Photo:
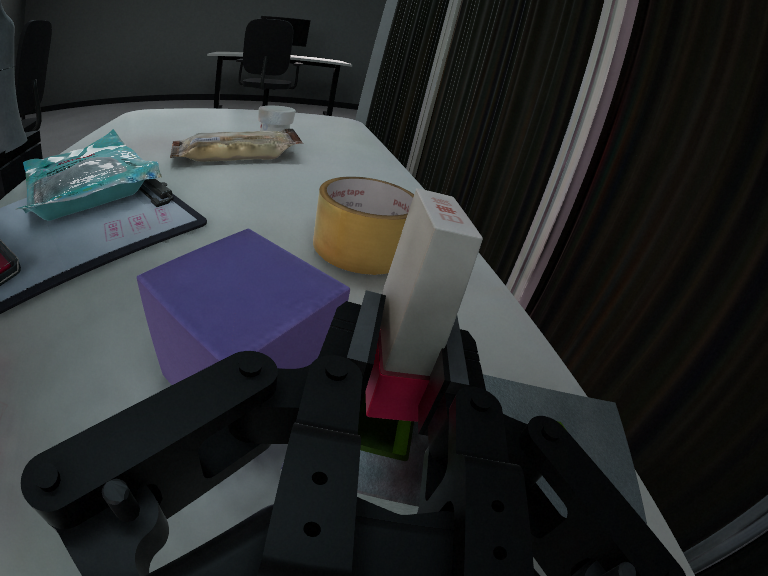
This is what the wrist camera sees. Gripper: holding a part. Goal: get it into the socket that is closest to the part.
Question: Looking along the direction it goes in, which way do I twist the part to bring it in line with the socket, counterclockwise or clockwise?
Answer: Twist it 12.2° clockwise.
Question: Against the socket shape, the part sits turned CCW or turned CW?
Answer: CCW
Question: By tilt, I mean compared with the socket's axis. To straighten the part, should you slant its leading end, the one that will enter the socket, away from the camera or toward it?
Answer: away
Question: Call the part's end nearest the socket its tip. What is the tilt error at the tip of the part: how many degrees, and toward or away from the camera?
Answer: 4.9° toward the camera
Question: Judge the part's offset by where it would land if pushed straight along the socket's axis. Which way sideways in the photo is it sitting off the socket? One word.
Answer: left
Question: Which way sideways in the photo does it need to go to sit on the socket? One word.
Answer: right
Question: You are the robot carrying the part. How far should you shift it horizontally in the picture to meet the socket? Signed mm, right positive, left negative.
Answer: +1.8 mm
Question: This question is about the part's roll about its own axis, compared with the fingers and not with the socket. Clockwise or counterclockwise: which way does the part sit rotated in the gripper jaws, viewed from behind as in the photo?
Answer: Counterclockwise
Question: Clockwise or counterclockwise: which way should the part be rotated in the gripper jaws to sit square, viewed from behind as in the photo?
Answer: Clockwise
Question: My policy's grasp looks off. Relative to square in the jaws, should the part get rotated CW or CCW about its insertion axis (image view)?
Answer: CW
